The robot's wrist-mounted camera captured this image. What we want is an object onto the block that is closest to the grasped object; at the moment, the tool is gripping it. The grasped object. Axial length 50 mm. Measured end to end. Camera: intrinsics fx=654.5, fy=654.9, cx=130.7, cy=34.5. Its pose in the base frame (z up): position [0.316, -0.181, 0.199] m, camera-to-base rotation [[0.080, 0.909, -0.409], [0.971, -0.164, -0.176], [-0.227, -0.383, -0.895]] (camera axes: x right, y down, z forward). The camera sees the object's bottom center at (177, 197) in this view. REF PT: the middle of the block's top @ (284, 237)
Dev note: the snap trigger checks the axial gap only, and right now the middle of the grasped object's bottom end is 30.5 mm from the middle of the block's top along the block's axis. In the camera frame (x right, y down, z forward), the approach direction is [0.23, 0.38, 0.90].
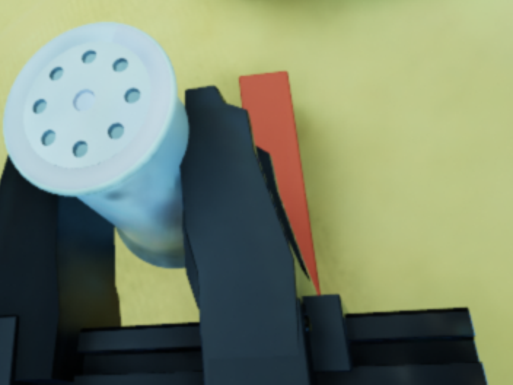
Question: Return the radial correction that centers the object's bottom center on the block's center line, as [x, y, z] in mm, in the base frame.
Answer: [7.5, 20.9, 0.0]
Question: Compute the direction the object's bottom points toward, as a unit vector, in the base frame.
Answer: [0.16, 0.12, -0.98]
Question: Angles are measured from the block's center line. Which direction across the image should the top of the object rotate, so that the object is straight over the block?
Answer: Right
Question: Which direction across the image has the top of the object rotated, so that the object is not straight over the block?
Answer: Left
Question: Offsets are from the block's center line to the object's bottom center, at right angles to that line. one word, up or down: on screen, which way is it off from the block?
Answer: up
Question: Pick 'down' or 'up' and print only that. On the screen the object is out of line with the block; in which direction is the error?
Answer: up
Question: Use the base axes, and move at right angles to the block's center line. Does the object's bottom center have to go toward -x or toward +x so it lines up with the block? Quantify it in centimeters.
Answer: 0.75 cm +x
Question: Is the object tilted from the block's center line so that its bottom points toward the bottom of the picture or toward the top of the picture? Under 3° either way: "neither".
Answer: Down
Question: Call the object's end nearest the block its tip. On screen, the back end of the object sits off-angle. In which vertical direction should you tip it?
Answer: Down
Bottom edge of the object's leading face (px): (176, 269)
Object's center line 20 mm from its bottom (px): (147, 166)
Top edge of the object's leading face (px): (178, 133)
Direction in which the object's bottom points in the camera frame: [0.35, 0.50, 0.79]
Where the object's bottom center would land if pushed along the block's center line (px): (197, 216)
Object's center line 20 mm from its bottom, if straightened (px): (160, 180)
